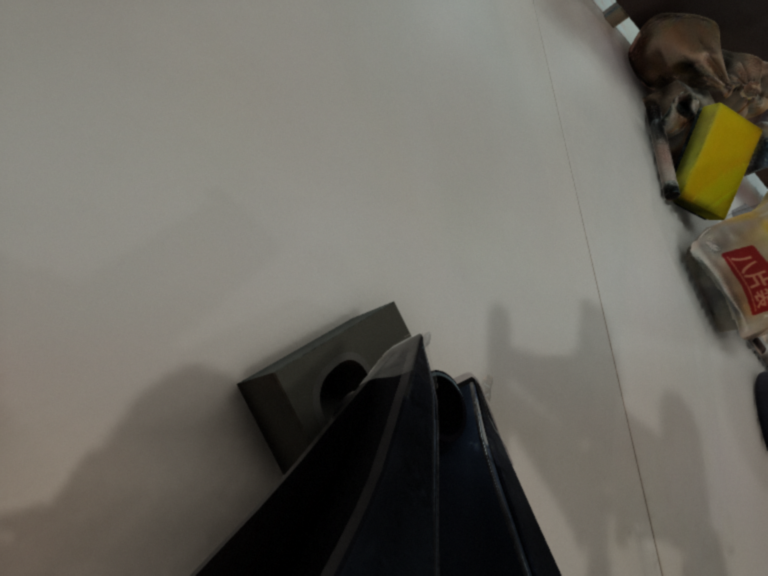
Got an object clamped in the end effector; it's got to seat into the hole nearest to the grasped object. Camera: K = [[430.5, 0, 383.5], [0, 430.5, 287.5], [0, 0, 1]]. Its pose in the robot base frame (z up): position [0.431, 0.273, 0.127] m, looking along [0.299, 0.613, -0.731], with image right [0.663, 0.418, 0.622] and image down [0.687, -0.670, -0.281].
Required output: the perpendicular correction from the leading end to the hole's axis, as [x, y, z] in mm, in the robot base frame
[-1.9, 8.7, 0.0]
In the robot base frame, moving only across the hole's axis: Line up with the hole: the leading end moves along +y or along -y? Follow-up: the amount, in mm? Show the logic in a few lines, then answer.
Move down in the image ≈ -7.7 mm, along [0.66, -0.75, 0.00]
Move farther from the camera ≈ 4.3 mm, along [0.75, 0.66, 0.00]
y: -7.7 × -0.75 + 4.3 × 0.66 = 8.6 mm
Final answer: 8.6 mm +y
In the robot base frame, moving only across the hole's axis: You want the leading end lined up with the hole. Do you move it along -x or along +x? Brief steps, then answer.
Move down in the image ≈ -7.7 mm, along [0.66, -0.75, 0.00]
Move farther from the camera ≈ 4.3 mm, along [0.75, 0.66, 0.00]
x: -7.7 × 0.66 + 4.3 × 0.75 = -1.9 mm
Final answer: -x
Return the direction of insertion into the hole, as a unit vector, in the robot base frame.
[0.00, 0.00, -1.00]
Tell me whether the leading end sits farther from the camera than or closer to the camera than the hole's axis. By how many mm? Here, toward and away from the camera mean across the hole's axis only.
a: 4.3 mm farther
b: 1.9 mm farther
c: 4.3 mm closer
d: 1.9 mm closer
c
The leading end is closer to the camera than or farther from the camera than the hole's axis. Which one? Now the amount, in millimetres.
4.3 mm closer
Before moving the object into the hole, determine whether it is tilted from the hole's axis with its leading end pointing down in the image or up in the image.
Down
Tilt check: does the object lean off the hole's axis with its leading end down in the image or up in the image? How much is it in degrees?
6° down
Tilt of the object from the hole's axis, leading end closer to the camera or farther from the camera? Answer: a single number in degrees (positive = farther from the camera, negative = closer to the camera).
-4
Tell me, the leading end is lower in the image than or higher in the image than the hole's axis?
Lower
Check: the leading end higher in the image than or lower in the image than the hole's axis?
Lower
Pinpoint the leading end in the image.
(354, 424)
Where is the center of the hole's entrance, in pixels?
(349, 395)
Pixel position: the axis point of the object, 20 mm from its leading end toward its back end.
(408, 410)
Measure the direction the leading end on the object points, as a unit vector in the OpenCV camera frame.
[-0.66, 0.37, 0.66]
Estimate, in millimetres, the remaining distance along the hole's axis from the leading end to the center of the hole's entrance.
7.1 mm
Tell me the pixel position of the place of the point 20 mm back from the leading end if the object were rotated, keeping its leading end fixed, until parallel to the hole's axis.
(406, 420)
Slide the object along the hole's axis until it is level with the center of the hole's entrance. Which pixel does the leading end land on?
(339, 426)
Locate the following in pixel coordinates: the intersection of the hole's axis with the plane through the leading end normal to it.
(364, 392)
